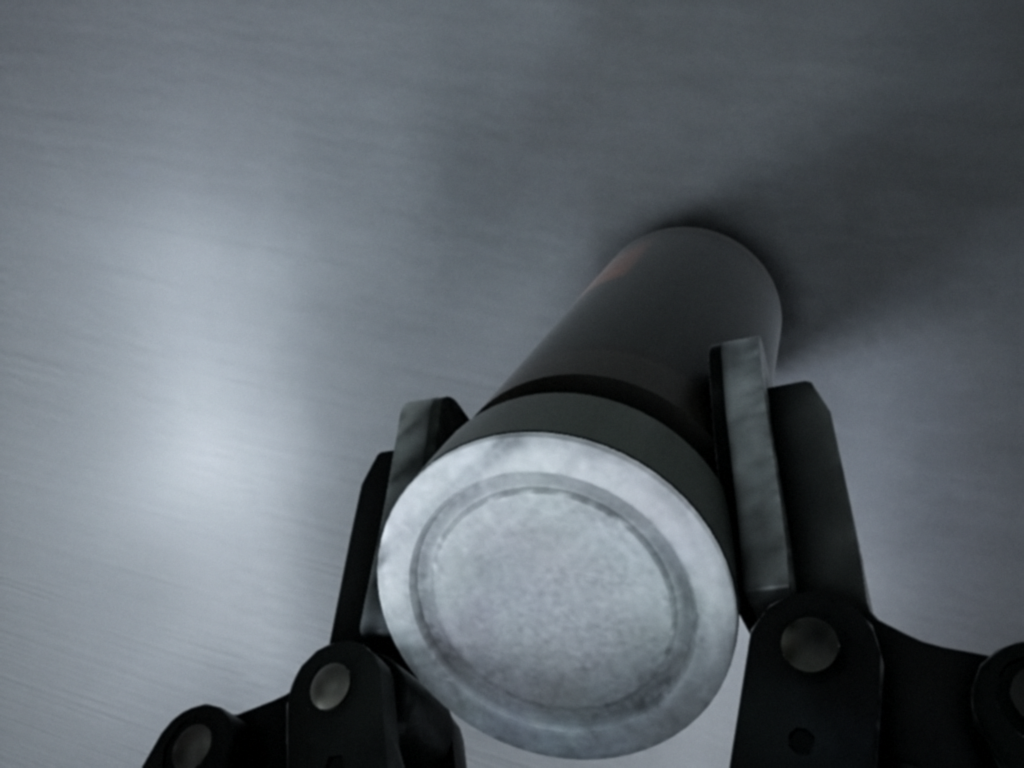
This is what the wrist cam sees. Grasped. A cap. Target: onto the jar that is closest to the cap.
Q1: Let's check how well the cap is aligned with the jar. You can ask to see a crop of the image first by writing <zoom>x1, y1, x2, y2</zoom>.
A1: <zoom>340, 190, 860, 710</zoom>
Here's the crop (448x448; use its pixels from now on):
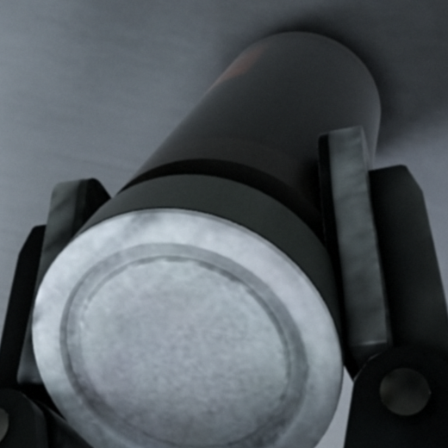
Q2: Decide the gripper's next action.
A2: Tilt the cap's rear end 4° away from the camera, pivoting on its leading end. Then guide it straight on.
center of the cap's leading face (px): (200, 309)
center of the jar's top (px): (215, 283)
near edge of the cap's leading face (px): (256, 189)
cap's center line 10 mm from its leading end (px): (184, 347)
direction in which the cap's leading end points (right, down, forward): [0.27, -0.32, 0.91]
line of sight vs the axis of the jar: 33°
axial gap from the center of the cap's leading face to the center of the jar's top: 0.82 cm
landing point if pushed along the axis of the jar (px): (213, 281)
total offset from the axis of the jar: 0.05 cm
